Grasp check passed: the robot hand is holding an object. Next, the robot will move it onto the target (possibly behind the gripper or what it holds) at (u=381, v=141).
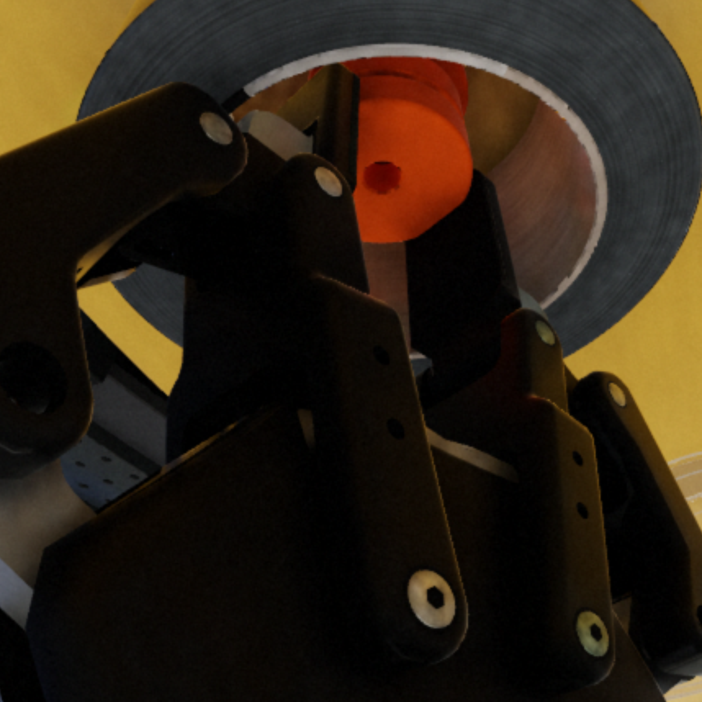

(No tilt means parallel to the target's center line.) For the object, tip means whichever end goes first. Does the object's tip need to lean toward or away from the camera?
It needs to lean toward the camera.

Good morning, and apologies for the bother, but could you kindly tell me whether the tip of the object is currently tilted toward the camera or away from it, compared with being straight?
Away

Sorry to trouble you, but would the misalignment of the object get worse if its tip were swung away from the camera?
Yes
